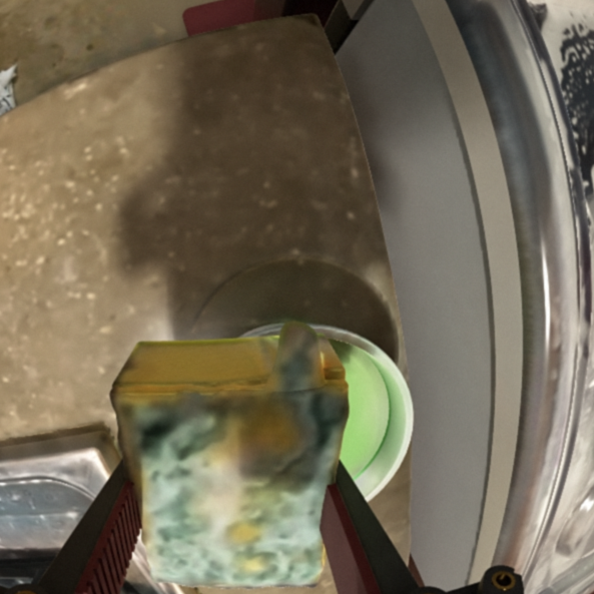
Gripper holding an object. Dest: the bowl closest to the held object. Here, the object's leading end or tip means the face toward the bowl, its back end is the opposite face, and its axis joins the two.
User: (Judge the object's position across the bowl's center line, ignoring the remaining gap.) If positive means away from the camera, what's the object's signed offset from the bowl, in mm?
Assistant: -13 mm

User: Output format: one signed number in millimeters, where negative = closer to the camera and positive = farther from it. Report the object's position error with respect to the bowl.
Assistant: -13

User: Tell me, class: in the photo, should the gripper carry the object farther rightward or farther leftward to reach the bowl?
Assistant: It should carry it farther rightward.

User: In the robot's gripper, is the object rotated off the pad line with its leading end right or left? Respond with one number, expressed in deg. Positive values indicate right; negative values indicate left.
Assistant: 0
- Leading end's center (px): (234, 442)
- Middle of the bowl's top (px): (295, 448)
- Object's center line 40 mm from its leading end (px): (234, 506)
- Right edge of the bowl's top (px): (414, 423)
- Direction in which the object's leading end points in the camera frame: [0.03, -0.25, 0.97]
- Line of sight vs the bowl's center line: 37 degrees
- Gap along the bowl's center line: 6 mm
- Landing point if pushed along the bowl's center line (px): (234, 435)
